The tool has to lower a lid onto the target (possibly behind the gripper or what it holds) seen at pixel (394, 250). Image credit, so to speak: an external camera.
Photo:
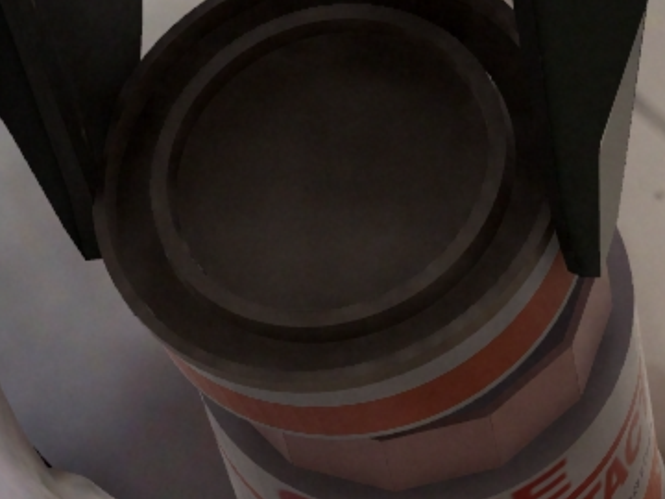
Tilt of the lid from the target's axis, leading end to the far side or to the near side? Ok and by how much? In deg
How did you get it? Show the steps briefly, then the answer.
If it were straight, the lid would be seen about 29° from end-on
It's seen about 33° from end-on
Its rear end leans 33 - 29 = 4° to the far side, so its leading end points to the near side
Answer: 4 degrees to the near side
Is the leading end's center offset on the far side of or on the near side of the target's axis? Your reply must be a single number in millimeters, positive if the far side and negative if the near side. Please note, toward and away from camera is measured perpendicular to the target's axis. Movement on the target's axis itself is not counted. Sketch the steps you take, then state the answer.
Leading end at (362, 229), target at (394, 250)
Gap along the axis ≈ 5.7 mm
Pushed straight on, it lands at (367, 247)
Its miss has a component of 9.7 px to the far side
Scale that way ≈ 6.01 px/mm
Offset = 9.7 / 6.01 = 1.6 mm
Answer: 1.6
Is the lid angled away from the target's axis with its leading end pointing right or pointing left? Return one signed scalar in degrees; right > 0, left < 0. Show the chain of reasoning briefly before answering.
Leading end at (362, 229)
20 mm back along its center line: (326, 162)
If it were straight, that would be at (346, 163)
The difference has a component of 18.8 px left
At about 7.05 px/mm, that's 18.8 / 7.05 = 2.7 mm
Its rear end leans asin(2.7 / 20) = 8° that way, so its leading end points right
Answer: 8
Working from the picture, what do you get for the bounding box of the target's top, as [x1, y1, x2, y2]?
[188, 70, 601, 438]
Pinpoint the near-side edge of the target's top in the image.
(439, 433)
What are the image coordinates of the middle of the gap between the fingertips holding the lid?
(356, 205)
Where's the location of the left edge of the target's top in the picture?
(191, 301)
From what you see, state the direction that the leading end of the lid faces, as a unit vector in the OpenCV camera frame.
[0.28, 0.47, 0.84]
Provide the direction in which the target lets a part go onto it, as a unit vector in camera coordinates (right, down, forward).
[0.14, 0.46, 0.88]
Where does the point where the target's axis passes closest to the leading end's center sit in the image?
(389, 232)
